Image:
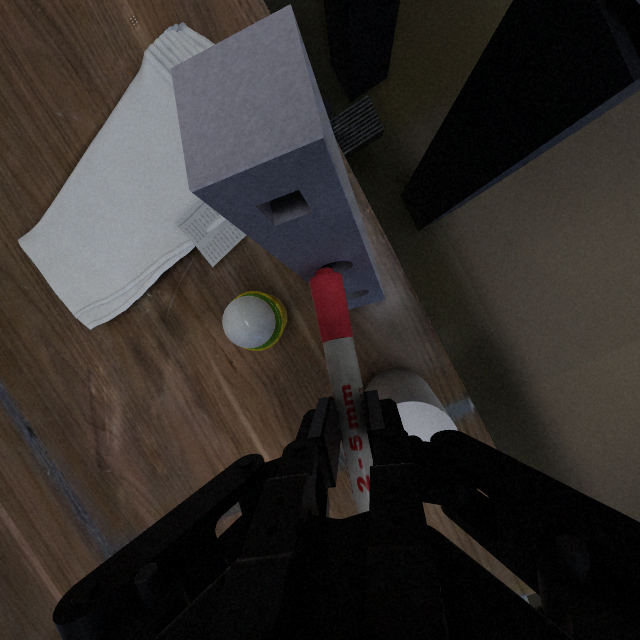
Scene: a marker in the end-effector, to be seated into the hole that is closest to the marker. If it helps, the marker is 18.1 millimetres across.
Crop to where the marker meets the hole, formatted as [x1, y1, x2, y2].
[210, 210, 400, 400]
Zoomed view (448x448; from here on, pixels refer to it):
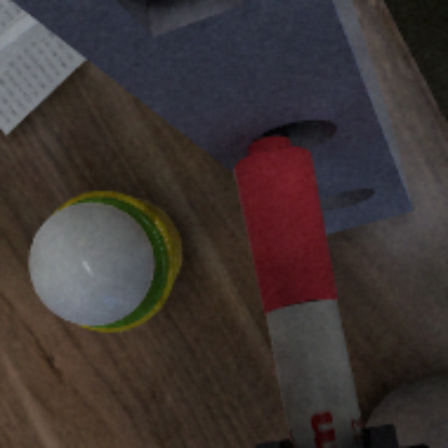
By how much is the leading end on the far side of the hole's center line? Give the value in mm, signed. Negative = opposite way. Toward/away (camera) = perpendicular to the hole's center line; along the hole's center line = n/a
-2
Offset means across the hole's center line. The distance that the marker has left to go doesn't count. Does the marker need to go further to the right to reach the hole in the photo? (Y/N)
Y
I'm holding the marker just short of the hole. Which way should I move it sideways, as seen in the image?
Right.
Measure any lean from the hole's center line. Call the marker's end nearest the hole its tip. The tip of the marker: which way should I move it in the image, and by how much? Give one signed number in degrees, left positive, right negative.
2°
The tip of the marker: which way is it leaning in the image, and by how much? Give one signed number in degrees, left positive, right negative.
-2°
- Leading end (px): [268, 143]
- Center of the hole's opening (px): [293, 139]
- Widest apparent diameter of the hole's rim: 90 px
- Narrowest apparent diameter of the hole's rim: 30 px
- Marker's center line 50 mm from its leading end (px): [311, 360]
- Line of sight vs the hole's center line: 71 degrees
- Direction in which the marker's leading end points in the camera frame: [-0.18, -0.96, 0.20]
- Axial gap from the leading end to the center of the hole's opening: 0 mm
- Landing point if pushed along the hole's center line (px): [268, 142]
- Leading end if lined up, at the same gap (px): [293, 139]
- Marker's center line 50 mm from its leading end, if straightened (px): [318, 358]
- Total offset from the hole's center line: 6 mm
